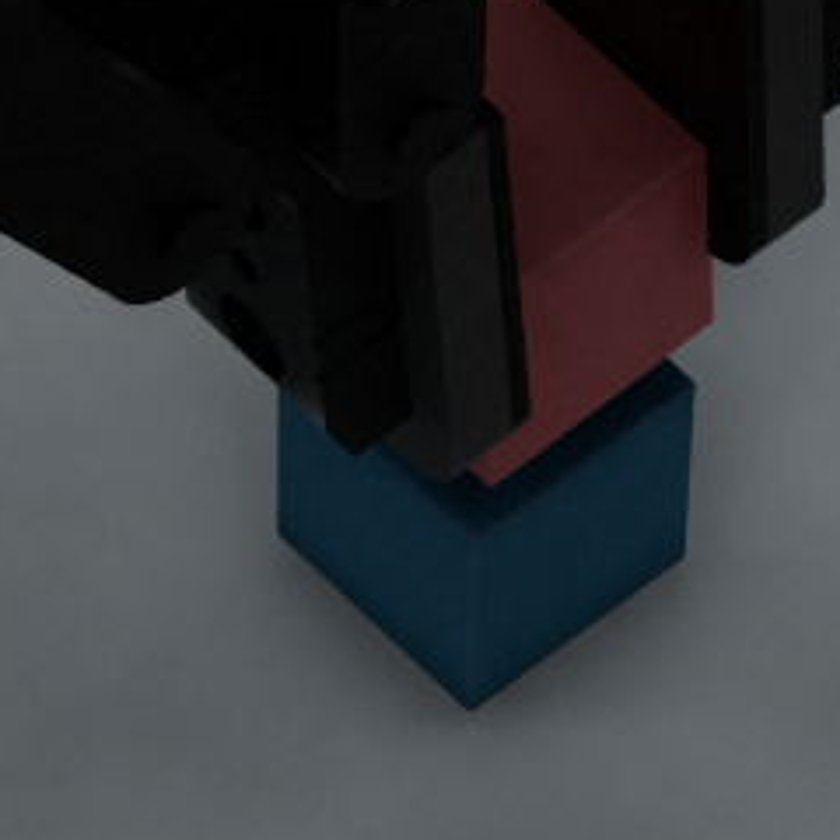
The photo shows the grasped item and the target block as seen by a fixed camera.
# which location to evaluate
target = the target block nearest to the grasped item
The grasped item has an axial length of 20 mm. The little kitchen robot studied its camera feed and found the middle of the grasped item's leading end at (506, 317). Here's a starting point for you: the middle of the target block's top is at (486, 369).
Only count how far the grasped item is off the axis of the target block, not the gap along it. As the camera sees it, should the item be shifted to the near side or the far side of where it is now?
the near side
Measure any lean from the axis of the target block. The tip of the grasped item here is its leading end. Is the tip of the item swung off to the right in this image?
Yes.
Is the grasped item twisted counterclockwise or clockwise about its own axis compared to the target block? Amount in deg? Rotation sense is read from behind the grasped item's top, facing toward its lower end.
0 degrees
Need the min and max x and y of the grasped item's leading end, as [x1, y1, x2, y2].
[295, 148, 717, 491]
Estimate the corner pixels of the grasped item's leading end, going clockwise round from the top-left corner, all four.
(295, 313), (521, 148), (717, 322), (491, 491)
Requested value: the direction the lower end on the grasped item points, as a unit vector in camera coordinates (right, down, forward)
[0.02, 0.60, 0.80]
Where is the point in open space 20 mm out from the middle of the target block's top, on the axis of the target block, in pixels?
(491, 186)
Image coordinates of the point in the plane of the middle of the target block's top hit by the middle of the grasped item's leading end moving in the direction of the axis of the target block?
(505, 344)
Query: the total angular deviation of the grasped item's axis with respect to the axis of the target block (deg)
3 degrees
